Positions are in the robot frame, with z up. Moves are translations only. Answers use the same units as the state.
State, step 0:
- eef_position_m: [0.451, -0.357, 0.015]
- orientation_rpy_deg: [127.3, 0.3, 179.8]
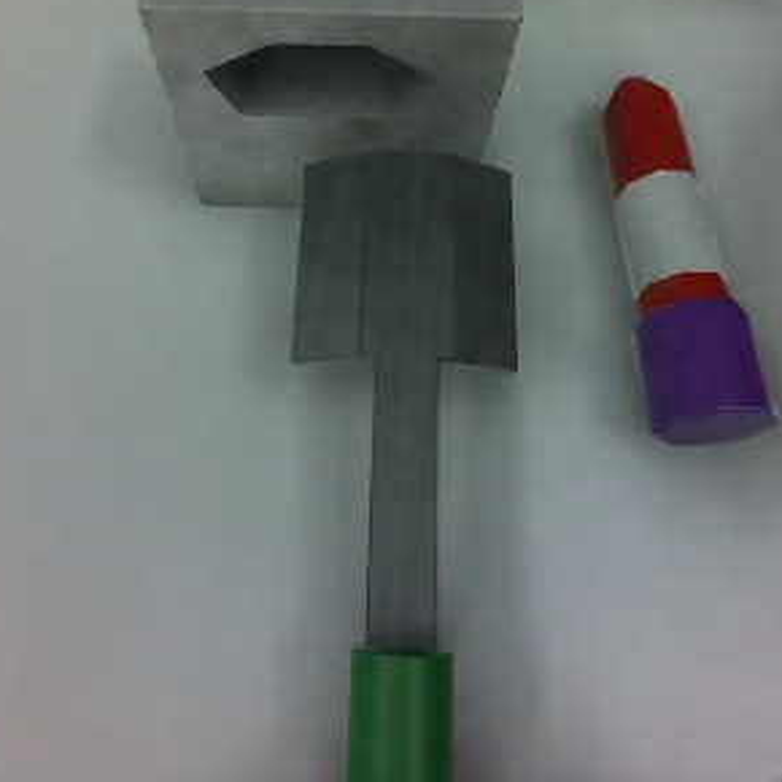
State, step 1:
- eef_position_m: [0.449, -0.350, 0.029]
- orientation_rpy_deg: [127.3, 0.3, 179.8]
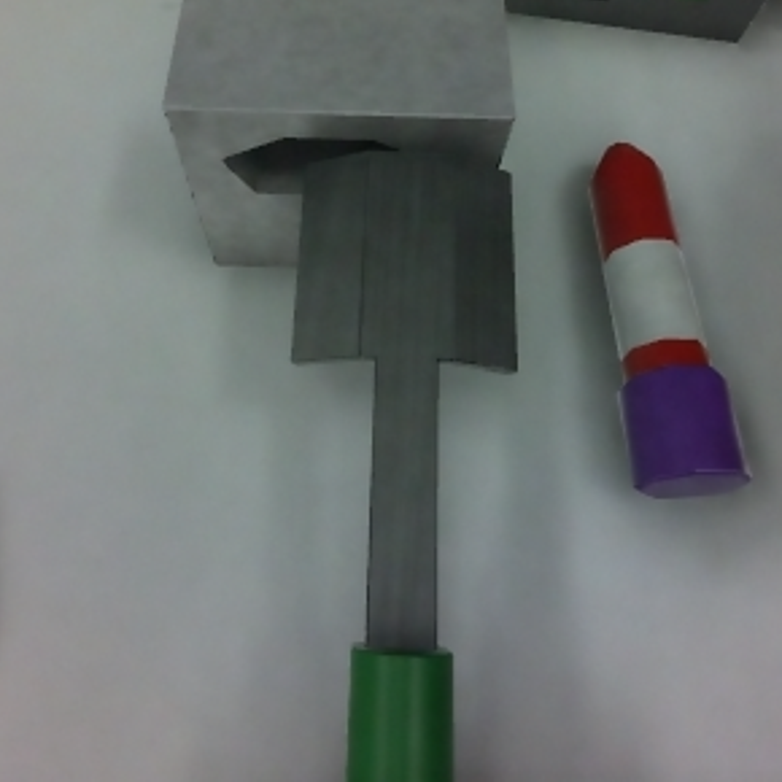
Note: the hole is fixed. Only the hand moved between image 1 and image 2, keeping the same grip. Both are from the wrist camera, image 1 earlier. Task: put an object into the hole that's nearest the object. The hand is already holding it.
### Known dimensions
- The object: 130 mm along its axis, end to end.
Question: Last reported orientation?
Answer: [127.3, 0.3, 179.8]

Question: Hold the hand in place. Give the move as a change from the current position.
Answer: [0.000, 0.000, 0.000]

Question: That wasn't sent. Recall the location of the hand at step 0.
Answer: [0.451, -0.357, 0.015]
